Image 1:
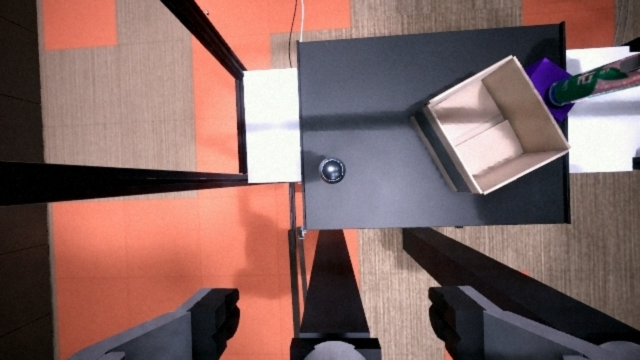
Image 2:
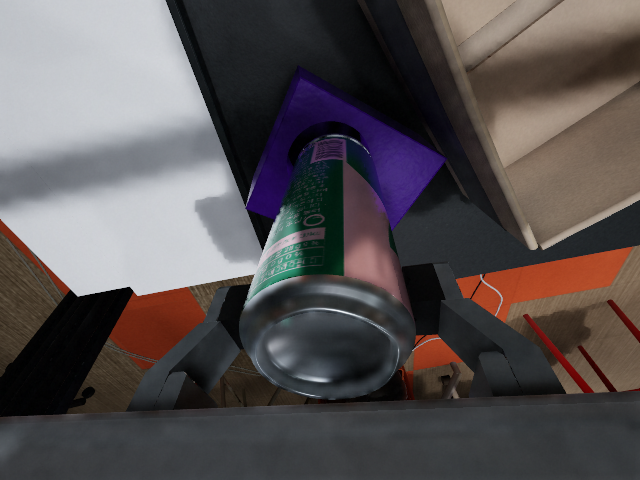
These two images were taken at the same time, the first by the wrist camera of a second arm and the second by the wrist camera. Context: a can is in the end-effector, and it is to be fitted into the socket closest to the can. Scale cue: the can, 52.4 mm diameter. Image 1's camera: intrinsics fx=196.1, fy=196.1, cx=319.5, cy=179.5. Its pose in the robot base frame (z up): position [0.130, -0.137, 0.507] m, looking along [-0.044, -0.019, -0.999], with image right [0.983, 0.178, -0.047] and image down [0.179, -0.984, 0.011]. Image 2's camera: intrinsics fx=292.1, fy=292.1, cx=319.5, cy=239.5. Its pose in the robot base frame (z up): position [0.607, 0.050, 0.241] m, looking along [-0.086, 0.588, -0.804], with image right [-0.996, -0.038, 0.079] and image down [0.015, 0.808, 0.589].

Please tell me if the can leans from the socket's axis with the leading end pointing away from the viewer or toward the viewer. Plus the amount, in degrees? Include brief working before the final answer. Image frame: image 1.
Leading end at (559, 93)
50 mm back along its center line: (594, 83)
If it were straight, that would be at (590, 82)
The difference has a component of 3.2 px away from the viewer
At about 0.57 px/mm, that's 3.2 / 0.57 = 5.6 mm
Its tail end leans asin(5.6 / 50) = 6° that way, so its leading end points toward the viewer
So: Toward, 6°

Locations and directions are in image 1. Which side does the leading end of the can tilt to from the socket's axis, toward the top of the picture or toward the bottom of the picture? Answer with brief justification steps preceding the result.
Leading end at (559, 93)
50 mm back along its center line: (594, 83)
If it were straight, that would be at (590, 82)
The difference has a component of 2.2 px toward the bottom of the picture
At about 0.53 px/mm, that's 2.2 / 0.53 = 4.2 mm
Its tail end leans asin(4.2 / 50) = 5° that way, so its leading end points toward the top of the picture
So: Up
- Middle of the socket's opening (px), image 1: (557, 96)
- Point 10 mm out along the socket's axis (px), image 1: (563, 94)
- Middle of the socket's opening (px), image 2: (329, 165)
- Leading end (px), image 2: (334, 173)
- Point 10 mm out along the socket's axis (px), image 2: (330, 171)
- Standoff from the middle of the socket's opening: 5.5 mm
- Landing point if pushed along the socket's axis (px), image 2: (333, 170)
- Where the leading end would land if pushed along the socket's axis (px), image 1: (556, 94)

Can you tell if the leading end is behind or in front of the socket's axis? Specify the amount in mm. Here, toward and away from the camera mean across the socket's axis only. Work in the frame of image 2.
Behind, 4.4 mm

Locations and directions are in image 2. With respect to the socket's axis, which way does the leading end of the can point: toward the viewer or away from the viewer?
Away

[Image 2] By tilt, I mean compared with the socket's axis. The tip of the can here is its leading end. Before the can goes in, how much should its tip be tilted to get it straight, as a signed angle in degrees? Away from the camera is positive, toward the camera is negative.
-3°
